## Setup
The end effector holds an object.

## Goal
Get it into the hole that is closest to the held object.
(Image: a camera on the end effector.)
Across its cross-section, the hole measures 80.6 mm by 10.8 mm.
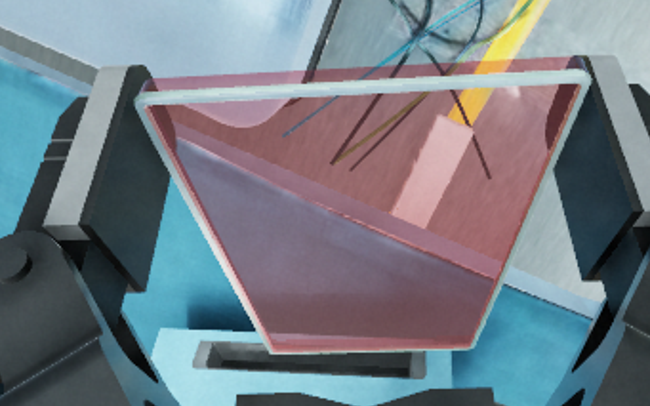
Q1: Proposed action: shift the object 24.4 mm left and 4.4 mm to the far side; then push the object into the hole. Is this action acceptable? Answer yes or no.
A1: No. Swing the object's back end 3° to the far side, pivoting on its leading end. Turn it 4° clockwise, as seen from its back end. Then make that move, and slide it straight in.
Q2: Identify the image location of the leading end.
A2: [372, 345]
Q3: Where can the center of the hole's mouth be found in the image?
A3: [309, 359]
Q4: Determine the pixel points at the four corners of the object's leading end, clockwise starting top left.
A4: [273, 340], [470, 335], [472, 350], [272, 356]
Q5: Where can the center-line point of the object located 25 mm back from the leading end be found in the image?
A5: [370, 317]
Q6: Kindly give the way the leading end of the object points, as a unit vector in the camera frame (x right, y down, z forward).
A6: [0.02, 0.55, 0.84]
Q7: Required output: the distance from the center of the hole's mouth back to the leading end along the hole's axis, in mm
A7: 13.9 mm
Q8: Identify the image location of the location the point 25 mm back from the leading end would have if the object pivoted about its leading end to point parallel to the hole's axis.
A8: [372, 313]
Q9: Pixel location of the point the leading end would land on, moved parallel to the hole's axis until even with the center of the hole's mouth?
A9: [372, 361]
